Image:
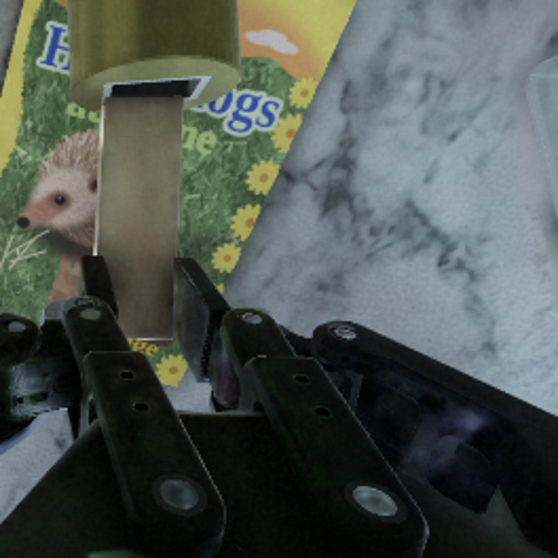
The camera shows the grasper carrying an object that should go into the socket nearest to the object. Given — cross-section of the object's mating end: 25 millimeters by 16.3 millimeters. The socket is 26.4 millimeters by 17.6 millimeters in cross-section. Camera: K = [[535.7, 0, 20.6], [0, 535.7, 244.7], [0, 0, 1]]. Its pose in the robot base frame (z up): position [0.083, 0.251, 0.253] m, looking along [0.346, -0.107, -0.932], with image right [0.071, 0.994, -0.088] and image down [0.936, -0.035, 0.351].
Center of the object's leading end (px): [140, 103]
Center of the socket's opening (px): [152, 91]
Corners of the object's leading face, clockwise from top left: [104, 95], [184, 95], [173, 111], [100, 110]
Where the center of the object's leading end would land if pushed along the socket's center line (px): [140, 99]
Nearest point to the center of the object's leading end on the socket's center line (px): [152, 95]
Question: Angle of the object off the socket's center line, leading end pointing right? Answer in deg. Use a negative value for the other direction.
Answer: +3
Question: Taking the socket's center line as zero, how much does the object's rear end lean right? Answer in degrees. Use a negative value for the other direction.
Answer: -3
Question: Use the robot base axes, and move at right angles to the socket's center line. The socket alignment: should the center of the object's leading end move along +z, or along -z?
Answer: +z
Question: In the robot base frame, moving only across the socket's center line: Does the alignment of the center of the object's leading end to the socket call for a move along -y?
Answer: No
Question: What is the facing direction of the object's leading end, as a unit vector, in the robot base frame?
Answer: [-0.91, 0.06, -0.40]
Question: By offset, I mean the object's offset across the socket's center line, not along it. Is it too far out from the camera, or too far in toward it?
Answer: Too far out from the camera, 6.6 mm.
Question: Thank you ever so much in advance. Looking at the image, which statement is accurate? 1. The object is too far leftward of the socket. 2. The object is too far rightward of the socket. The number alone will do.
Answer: 1
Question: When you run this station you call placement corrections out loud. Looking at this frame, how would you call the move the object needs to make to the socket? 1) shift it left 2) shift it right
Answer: 2
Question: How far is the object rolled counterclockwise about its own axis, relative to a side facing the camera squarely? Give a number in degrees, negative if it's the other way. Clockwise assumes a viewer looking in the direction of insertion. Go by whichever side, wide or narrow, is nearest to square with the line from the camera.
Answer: -9
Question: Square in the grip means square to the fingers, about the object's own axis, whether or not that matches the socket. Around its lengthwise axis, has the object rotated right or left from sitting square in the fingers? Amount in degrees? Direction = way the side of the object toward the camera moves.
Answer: Left, 3°
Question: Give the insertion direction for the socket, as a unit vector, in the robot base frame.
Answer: [-0.91, 0.00, -0.41]
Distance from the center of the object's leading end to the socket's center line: 7.7 mm
